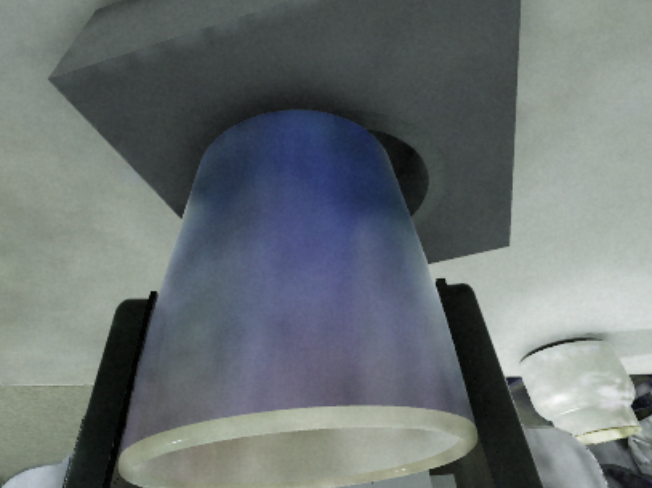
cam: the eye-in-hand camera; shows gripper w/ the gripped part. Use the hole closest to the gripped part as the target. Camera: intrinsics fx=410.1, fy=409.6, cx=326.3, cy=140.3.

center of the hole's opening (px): (336, 196)
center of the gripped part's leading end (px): (296, 177)
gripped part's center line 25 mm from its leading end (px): (298, 254)
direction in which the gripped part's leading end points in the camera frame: [-0.07, -0.69, 0.72]
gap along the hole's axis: 2 mm
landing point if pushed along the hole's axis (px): (296, 171)
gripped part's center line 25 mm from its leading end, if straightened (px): (299, 253)
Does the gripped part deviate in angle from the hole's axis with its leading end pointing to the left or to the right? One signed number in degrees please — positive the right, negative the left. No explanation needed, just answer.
1
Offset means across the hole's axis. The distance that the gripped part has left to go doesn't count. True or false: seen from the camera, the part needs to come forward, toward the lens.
False
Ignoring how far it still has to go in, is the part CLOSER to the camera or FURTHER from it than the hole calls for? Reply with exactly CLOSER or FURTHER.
CLOSER
